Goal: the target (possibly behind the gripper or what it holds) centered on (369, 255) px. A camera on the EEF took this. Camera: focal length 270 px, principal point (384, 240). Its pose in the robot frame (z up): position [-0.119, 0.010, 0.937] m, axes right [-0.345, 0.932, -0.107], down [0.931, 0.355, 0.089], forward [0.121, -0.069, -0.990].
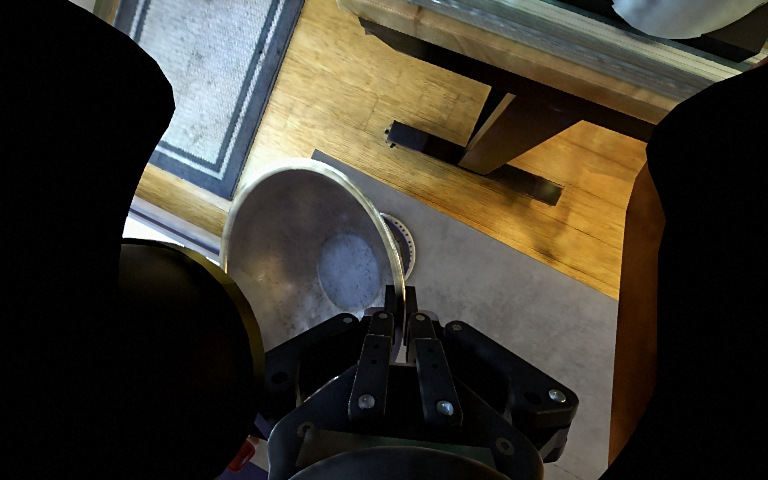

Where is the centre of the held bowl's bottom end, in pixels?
(346, 269)

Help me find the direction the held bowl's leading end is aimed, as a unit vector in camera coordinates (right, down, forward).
[0.49, -0.08, 0.87]

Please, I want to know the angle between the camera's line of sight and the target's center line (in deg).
13°

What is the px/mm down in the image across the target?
0.8

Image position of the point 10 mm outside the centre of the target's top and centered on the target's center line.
(367, 257)

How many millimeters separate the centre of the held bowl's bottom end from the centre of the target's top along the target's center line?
Hard to tell when looking along the axis: probably 9 to 42 mm. A side view would settle it.

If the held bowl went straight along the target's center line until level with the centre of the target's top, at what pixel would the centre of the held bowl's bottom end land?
(354, 263)

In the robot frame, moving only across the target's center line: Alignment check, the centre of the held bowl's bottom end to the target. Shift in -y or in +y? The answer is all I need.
+y

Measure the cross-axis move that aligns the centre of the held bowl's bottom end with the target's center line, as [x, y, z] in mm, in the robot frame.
[-14.8, 13.5, 0.0]

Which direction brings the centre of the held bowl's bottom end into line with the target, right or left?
Right

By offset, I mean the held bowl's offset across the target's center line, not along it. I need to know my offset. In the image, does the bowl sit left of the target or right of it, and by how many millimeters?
Left of it, 17.8 mm

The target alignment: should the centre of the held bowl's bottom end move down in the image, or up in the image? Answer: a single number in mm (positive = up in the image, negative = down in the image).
9.2

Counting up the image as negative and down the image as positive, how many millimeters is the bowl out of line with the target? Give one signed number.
+9.2 mm

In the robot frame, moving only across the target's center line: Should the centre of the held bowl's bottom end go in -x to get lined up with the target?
Yes

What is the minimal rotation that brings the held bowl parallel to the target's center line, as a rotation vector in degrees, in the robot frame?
[-22, -8, 0]

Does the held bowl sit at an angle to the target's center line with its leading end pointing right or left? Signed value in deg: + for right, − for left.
23
